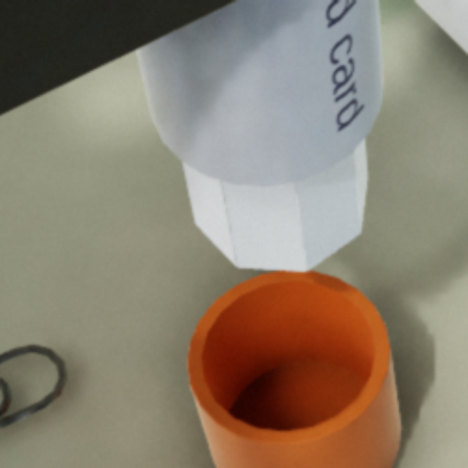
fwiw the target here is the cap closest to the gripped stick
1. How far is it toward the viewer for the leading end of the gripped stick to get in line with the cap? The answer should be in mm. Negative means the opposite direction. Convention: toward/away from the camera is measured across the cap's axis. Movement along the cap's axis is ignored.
1
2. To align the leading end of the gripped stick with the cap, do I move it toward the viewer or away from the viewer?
Toward
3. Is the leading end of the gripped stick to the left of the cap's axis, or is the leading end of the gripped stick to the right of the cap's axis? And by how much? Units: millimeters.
3 mm right
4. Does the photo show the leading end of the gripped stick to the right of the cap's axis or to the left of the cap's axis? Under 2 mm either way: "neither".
Right
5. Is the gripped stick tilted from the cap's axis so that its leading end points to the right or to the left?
Left
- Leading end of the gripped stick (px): (281, 199)
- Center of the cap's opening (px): (288, 354)
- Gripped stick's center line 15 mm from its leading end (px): (267, 101)
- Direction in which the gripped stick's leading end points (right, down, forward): [0.03, 0.47, 0.88]
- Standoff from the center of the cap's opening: 25 mm
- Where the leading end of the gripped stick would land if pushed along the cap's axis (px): (310, 339)
